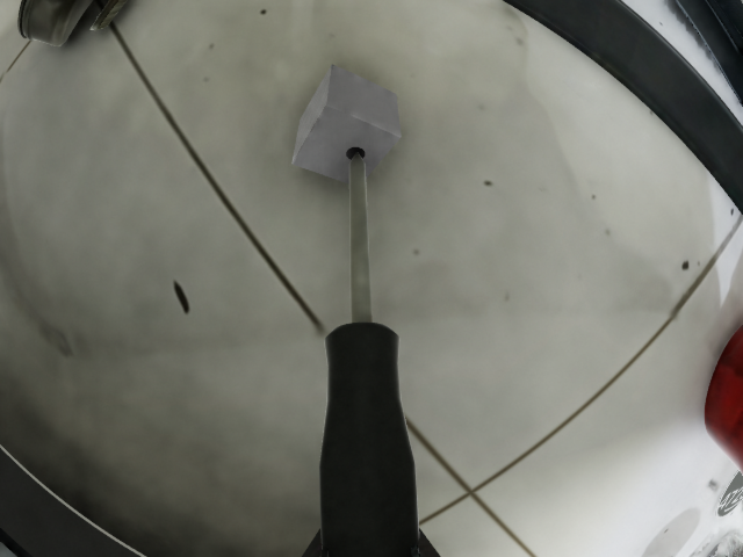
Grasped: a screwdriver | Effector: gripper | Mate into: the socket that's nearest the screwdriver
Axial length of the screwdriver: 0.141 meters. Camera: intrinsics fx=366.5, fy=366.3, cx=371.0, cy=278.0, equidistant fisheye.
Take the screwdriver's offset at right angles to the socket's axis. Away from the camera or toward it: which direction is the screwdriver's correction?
Away from the camera.

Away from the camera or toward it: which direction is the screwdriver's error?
Toward the camera.

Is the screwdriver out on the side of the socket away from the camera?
No

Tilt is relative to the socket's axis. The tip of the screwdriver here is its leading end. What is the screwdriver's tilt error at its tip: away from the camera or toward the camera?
The tip is off by 2° away from the camera.
